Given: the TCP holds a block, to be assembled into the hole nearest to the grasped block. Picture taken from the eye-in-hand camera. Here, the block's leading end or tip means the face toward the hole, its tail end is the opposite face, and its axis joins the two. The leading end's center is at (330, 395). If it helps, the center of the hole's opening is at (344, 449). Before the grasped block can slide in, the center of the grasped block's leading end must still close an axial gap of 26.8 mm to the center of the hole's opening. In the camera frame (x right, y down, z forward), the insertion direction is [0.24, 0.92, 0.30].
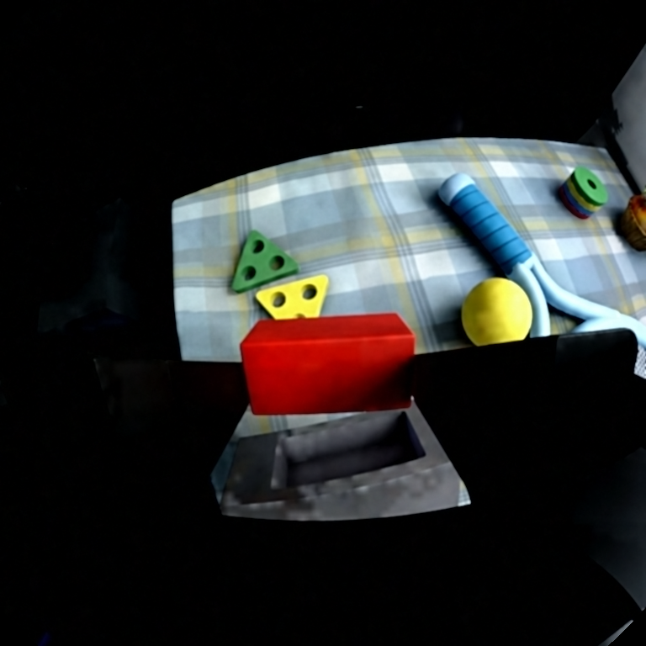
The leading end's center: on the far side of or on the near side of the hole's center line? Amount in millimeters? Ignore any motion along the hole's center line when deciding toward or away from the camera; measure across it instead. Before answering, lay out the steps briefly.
Leading end at (330, 395), hole at (344, 449)
Gap along the axis ≈ 26.8 mm
Pushed straight in, it lands at (344, 443)
Its miss has a component of 5.7 px to the far side
Scale that way ≈ 1.45 px/mm
Offset = 5.7 / 1.45 = 3.9 mm
Answer: far side, 3.9 mm
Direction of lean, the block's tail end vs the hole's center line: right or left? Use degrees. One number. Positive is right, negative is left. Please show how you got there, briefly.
Leading end at (330, 395)
20 mm back along its center line: (328, 349)
If it were straight, that would be at (318, 351)
The difference has a component of 9.5 px right
At about 2.66 px/mm, that's 9.5 / 2.66 = 3.6 mm
Its tail end leans asin(3.6 / 20) = 10° that way, so its leading end points left
Answer: 10
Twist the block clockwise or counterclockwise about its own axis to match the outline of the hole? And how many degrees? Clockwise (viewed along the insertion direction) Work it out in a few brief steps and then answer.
Across its leading end, its midline runs from (259, 397) to (403, 390)
Matched to the hole, that would run from (258, 399) to (402, 388)
So it's rolled about 3° clockwise
Answer: counterclockwise, 3 deg
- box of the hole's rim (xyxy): [270, 410, 427, 489]
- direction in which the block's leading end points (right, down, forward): [0.06, 0.95, 0.29]
